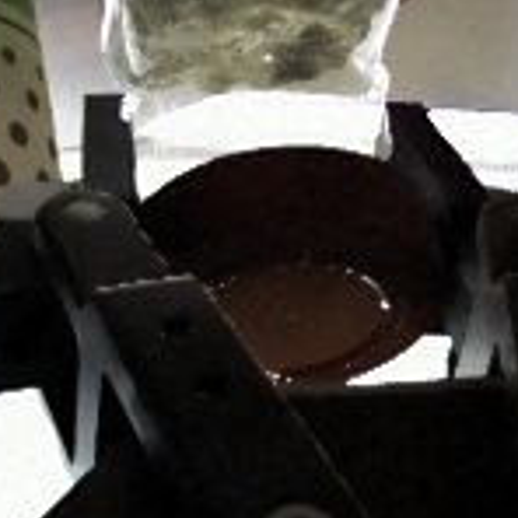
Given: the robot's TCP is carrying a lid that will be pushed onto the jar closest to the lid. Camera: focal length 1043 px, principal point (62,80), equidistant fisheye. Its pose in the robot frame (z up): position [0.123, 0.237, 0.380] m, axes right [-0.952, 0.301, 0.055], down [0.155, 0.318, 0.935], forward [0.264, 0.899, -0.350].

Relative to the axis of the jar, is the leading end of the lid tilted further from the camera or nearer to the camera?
Further
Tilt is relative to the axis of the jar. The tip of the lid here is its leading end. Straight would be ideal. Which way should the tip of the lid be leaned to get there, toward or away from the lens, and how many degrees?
Toward the lens, 25°
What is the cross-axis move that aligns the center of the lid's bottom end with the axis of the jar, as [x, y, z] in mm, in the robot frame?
[0.7, 0.9, 0.0]
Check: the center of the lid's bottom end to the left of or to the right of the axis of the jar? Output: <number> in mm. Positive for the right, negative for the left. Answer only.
1
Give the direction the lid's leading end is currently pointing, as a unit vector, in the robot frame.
[0.05, 0.42, -0.90]
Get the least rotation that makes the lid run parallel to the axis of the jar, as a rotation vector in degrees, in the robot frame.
[-25, 3, 0]
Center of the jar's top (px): (263,168)
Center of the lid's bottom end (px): (277,247)
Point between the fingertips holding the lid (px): (247,150)
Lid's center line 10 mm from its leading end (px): (283,306)
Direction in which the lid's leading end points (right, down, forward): [0.03, -0.70, 0.71]
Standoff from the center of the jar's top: 12 mm
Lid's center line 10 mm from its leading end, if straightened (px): (284,317)
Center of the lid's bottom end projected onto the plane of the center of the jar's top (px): (268,166)
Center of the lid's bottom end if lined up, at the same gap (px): (272,249)
